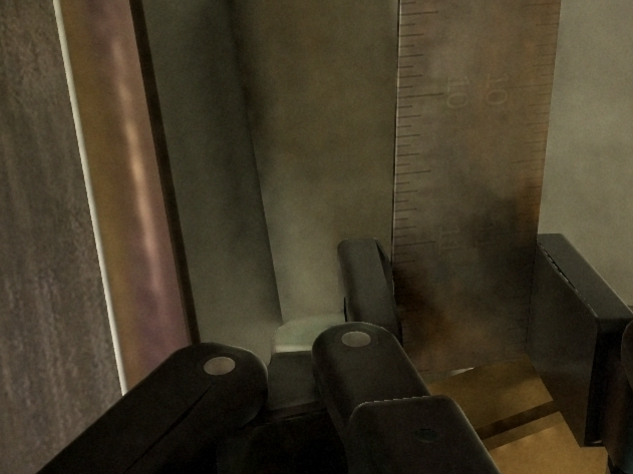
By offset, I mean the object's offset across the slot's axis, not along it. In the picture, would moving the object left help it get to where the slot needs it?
No

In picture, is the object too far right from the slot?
No

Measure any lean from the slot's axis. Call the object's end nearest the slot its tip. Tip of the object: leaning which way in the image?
Left

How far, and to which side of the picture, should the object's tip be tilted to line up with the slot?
15° to the right

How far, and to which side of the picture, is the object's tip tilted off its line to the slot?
15° to the left

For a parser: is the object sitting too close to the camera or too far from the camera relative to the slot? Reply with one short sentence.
It is too far from the camera.
